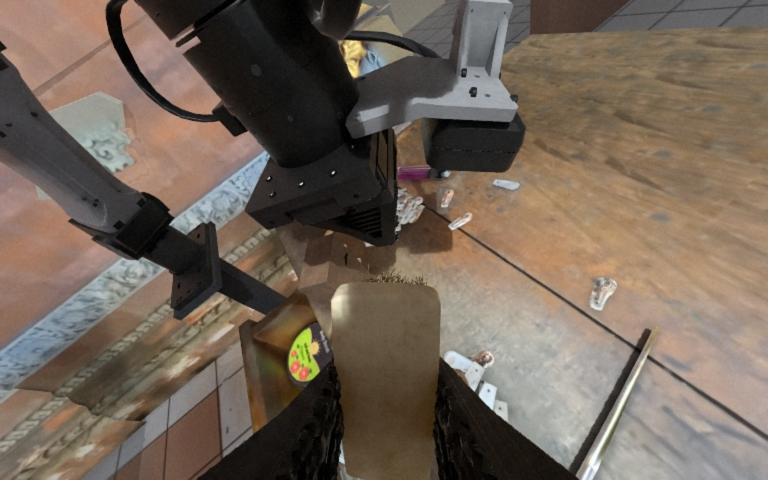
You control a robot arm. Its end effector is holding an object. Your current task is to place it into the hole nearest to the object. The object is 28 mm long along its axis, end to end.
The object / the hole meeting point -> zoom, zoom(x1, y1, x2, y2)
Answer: zoom(300, 210, 400, 310)
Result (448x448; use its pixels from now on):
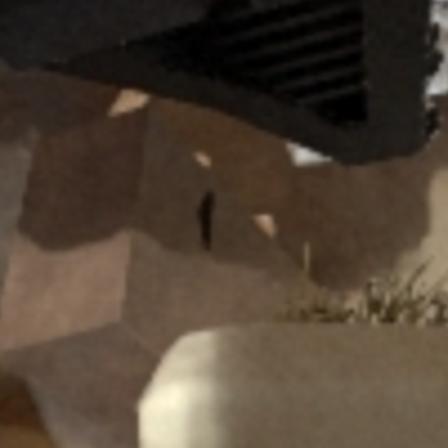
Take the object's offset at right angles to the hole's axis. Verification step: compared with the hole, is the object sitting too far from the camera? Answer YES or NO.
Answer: NO
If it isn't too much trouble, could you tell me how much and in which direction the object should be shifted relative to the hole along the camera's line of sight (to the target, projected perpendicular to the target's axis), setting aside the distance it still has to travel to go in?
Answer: 4.9 mm away from the camera
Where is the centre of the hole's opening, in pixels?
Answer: (205, 216)
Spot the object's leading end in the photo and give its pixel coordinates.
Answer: (295, 146)
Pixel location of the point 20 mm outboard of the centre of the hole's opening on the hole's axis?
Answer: (295, 191)
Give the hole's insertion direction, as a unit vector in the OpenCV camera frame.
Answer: [-0.92, 0.26, 0.30]
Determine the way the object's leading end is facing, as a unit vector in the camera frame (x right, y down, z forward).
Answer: [-0.96, 0.20, 0.21]
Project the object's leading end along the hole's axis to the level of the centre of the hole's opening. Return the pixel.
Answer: (182, 178)
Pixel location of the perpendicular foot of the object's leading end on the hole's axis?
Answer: (315, 186)
